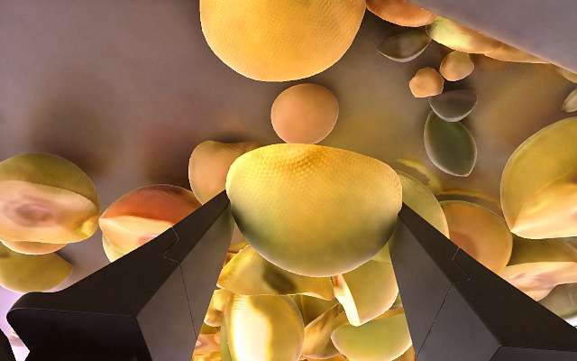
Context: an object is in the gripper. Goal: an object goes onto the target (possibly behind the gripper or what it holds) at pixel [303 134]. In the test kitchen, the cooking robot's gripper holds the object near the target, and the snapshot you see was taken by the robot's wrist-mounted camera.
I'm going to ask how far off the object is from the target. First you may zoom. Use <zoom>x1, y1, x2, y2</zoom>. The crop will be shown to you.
<zoom>160, 40, 420, 300</zoom>
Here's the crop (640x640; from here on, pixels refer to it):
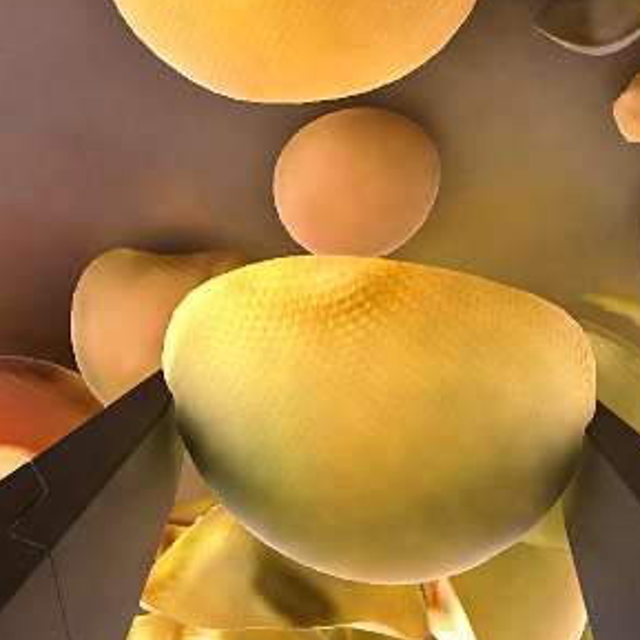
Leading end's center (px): (374, 370)
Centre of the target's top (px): (353, 232)
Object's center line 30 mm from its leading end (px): (367, 558)
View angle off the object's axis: 58 degrees
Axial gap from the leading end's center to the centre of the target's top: 35 mm
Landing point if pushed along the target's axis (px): (378, 208)

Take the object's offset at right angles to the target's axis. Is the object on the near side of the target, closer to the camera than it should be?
Yes

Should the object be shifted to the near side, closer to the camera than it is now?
No

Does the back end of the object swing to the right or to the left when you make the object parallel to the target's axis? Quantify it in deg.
Right, 1 degree

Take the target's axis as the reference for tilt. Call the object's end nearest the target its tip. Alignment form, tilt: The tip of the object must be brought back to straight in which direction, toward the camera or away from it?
The tip must be brought back 4° away from the camera.

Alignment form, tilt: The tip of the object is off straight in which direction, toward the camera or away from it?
The tip is off straight by 4° toward the camera.
